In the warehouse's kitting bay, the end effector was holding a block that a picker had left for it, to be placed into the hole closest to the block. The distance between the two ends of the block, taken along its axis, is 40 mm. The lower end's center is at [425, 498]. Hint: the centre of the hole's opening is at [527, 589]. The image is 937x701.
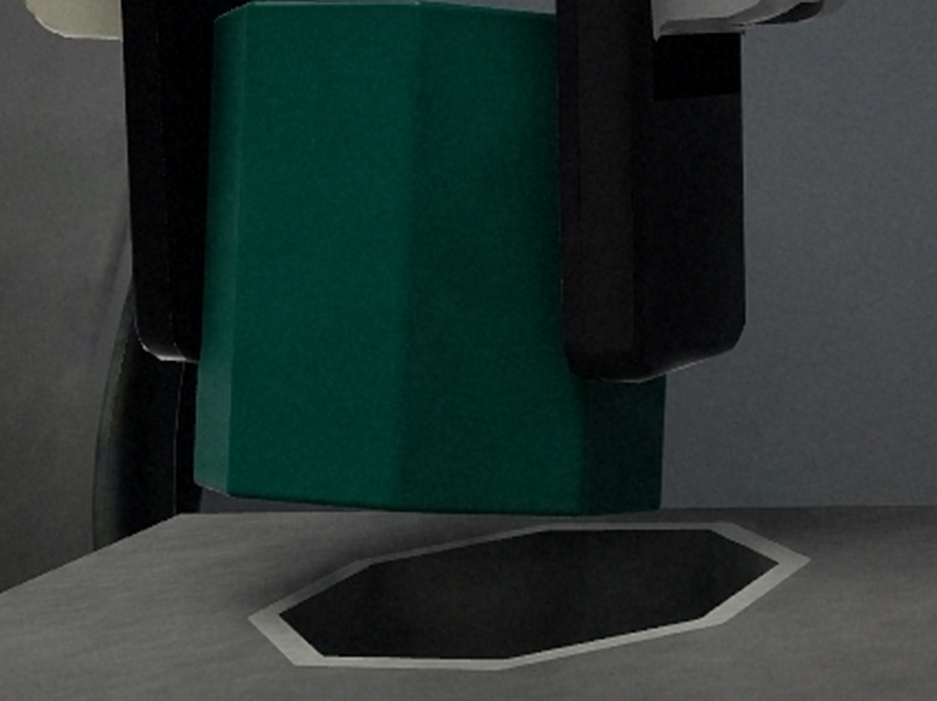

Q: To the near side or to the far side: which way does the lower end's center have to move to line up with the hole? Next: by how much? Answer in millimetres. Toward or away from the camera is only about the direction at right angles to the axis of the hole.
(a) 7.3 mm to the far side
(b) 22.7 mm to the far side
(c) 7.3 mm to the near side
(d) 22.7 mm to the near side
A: c
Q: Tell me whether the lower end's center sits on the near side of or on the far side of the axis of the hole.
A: Far side
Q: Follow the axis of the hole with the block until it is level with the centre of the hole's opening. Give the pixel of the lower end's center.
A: [436, 580]
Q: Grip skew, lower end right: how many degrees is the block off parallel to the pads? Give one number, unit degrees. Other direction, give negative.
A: -1
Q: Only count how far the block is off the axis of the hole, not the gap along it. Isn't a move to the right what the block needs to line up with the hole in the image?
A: Yes
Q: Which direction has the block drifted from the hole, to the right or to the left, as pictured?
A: It has drifted to the left.
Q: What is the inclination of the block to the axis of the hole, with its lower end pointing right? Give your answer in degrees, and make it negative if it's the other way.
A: -10
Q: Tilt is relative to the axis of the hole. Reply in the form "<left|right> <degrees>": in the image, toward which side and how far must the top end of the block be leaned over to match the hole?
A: left 10
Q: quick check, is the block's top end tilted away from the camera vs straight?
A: yes
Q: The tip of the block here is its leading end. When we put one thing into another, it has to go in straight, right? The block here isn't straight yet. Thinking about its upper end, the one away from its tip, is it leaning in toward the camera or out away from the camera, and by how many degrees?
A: Out away from the camera, 8 degrees.
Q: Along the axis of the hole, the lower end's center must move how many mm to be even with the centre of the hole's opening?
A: 7.2 mm
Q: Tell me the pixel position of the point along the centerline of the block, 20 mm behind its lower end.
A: [437, 262]
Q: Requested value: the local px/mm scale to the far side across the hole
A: 2.9
